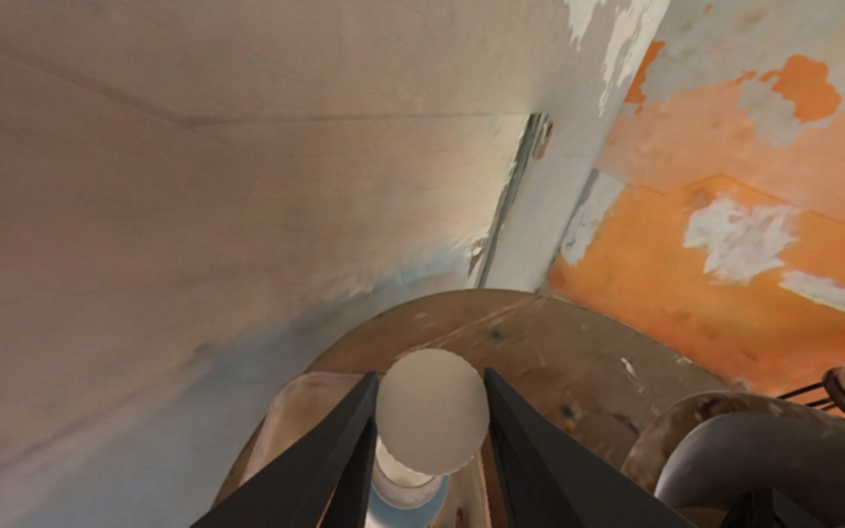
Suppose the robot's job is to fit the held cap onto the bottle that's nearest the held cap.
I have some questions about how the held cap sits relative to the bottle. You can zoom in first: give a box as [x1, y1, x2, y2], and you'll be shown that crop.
[310, 308, 530, 528]
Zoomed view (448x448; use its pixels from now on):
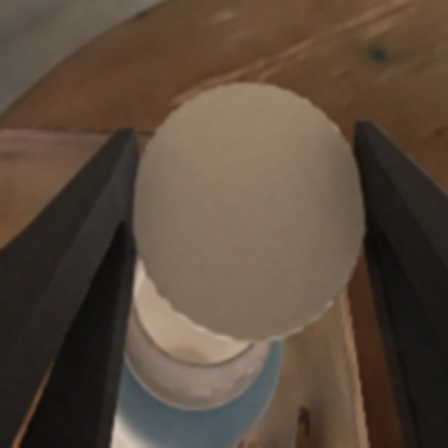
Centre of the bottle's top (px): (204, 277)
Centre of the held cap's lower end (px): (248, 211)
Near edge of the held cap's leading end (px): (221, 339)
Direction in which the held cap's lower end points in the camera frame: [0.05, 0.62, 0.78]
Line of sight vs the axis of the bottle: 20°
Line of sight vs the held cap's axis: 11°
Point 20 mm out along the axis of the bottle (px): (212, 239)
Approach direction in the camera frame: [-0.11, 0.78, 0.61]
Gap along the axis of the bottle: 33 mm
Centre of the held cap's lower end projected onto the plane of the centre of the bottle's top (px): (229, 278)
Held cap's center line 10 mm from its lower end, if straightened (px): (255, 185)
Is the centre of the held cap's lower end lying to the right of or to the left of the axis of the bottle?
Right
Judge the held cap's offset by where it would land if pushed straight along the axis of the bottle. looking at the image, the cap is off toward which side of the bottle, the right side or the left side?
the right side
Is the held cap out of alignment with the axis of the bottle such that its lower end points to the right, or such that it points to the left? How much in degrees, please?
5° right
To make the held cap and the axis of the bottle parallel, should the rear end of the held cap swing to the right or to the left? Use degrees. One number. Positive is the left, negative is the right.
-5
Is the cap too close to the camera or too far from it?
Too far
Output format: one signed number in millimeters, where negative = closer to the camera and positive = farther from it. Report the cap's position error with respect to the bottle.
1
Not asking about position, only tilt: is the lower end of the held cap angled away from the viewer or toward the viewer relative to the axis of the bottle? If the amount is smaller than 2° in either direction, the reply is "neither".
Away
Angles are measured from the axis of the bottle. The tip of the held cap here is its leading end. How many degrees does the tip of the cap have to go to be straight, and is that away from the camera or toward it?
15°, toward the camera
